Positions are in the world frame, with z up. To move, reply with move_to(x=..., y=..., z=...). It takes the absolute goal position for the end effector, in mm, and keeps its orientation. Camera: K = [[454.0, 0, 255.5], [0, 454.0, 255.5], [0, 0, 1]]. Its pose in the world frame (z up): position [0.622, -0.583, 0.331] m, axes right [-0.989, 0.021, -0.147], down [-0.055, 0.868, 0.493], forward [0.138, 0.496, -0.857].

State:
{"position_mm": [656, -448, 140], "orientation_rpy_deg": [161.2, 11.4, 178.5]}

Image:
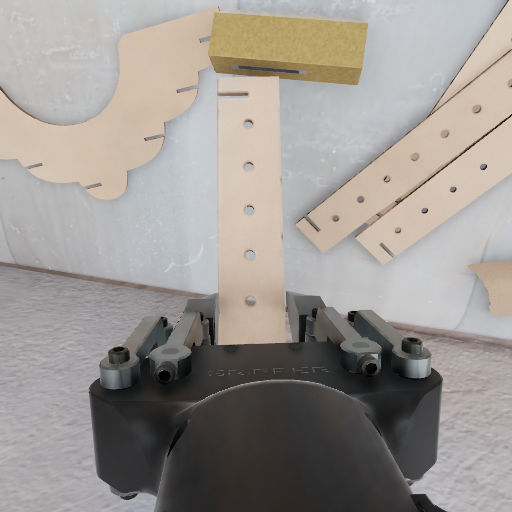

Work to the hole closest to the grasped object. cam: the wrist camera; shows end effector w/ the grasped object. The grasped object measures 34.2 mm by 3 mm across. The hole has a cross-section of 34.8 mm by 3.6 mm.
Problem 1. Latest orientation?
[161.2, 11.4, 178.5]
